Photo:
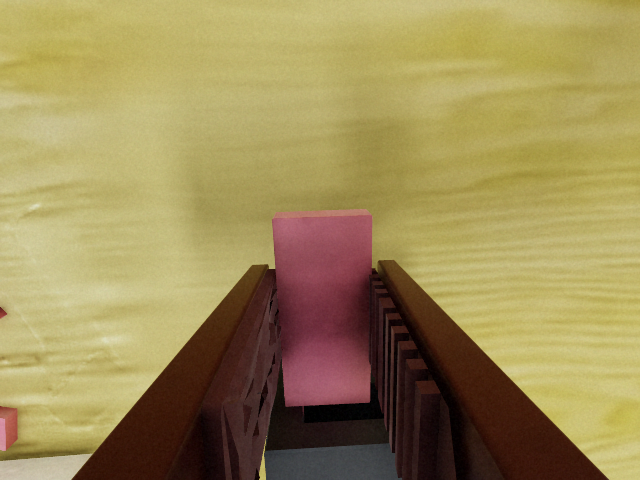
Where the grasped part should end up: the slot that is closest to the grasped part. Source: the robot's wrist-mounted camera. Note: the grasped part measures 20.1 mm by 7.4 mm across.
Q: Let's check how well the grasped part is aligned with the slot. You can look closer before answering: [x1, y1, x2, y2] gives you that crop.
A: [110, 120, 470, 480]
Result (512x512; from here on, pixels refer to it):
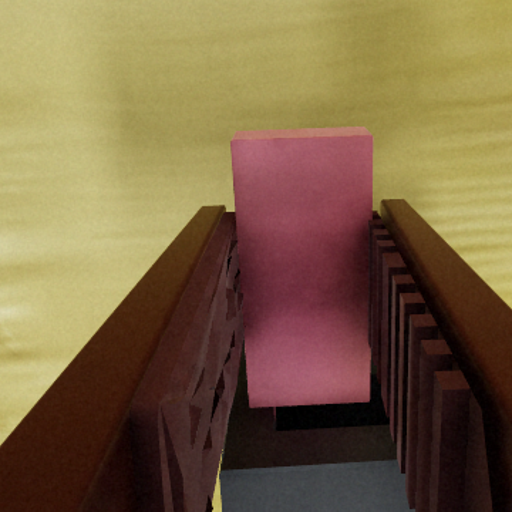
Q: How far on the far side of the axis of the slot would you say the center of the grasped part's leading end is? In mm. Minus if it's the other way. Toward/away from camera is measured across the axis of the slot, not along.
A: 1.5
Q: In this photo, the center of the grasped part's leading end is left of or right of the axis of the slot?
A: Left
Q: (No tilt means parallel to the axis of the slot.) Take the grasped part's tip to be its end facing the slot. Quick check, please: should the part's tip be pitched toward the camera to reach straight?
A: Yes
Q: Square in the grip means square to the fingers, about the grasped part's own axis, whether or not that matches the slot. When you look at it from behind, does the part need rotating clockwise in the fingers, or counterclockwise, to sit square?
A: clockwise
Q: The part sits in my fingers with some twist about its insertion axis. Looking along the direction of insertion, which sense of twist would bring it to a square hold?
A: Clockwise
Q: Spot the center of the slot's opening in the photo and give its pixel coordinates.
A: (346, 399)
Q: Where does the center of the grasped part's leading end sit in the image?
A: (308, 389)
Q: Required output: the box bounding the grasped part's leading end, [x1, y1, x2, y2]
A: [249, 372, 370, 409]
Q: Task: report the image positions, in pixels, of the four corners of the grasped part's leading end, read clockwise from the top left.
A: (252, 377), (362, 372), (370, 403), (249, 409)
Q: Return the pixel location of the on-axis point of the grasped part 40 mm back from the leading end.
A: (302, 166)
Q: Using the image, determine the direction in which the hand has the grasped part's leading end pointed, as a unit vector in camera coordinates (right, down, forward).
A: [0.03, 0.96, 0.27]
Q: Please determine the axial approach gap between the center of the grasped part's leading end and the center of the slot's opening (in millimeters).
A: 0.6 mm
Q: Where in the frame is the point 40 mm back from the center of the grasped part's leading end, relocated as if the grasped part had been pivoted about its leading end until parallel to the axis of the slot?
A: (302, 164)
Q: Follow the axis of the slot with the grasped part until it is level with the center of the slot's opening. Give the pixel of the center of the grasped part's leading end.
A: (308, 393)
